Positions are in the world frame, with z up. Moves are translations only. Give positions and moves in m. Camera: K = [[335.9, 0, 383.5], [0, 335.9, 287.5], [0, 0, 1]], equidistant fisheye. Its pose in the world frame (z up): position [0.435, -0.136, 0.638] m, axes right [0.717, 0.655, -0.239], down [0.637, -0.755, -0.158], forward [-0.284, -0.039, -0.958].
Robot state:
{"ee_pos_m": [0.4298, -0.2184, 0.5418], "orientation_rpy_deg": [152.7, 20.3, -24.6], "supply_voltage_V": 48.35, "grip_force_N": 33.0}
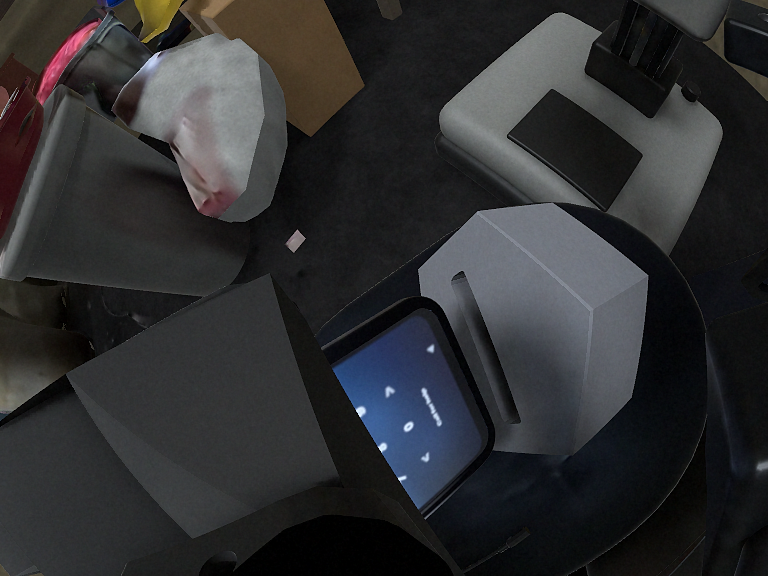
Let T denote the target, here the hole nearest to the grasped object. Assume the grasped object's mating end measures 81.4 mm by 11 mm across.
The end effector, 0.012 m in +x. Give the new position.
[0.4418, -0.2184, 0.5418]
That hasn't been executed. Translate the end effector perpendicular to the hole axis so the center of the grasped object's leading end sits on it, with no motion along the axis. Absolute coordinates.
[0.4207, -0.2270, 0.5244]
